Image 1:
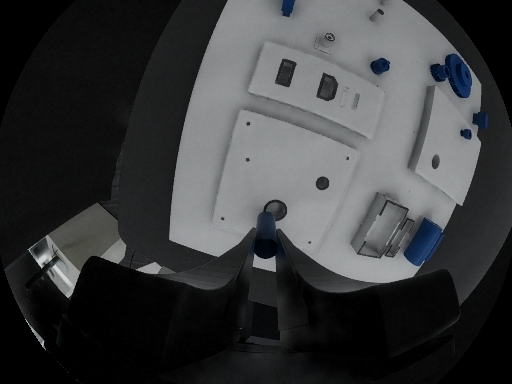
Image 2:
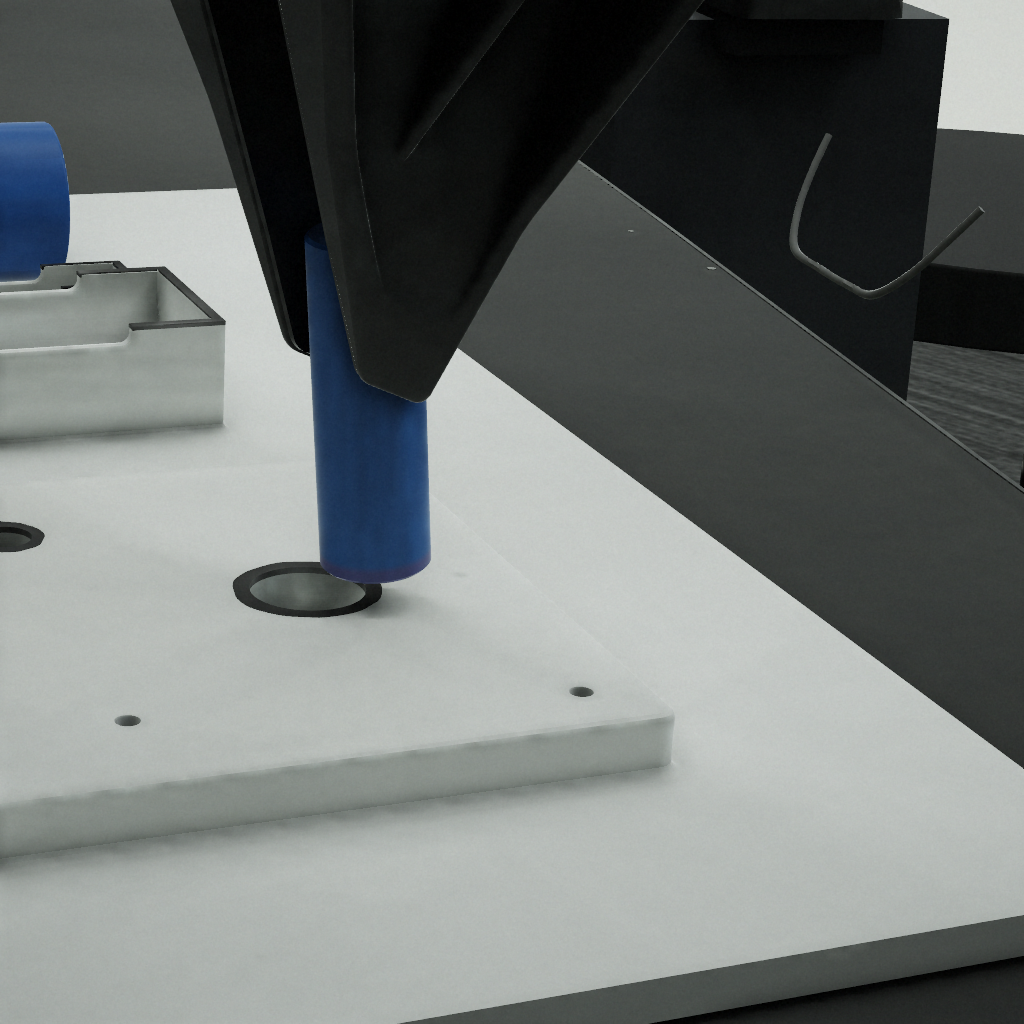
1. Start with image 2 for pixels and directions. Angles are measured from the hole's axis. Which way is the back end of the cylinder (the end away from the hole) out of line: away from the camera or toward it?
Toward it
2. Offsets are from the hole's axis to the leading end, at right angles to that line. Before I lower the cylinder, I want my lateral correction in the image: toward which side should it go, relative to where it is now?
The left.
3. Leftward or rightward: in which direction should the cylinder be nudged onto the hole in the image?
Leftward
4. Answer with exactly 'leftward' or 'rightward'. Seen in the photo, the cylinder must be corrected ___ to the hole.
leftward
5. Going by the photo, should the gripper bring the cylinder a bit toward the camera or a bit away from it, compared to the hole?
A bit away from the camera, 3.1 mm.
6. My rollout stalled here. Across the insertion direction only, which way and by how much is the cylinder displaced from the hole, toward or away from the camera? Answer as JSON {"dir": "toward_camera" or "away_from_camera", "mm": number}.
{"dir": "toward_camera", "mm": 3.1}
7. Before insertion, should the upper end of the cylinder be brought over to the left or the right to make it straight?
right
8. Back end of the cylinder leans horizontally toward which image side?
Left
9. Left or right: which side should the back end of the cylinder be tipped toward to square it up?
Right
